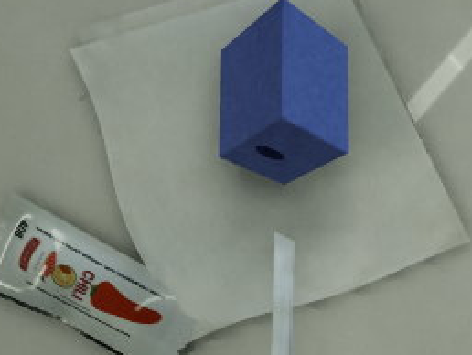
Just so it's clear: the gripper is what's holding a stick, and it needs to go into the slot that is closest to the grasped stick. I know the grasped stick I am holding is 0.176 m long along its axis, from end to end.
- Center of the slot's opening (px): (270, 153)
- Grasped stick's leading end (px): (284, 236)
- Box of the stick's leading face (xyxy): [274, 231, 294, 241]
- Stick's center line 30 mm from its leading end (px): (282, 318)
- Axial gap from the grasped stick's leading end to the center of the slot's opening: 30 mm
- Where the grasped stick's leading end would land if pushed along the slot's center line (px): (284, 153)
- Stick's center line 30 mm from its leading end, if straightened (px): (284, 322)

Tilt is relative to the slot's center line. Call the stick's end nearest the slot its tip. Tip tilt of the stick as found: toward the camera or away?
As found, the tip is tilted 9° away from the camera.

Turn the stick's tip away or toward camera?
toward

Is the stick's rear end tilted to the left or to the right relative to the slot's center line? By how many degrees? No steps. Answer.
Left, 1 degree
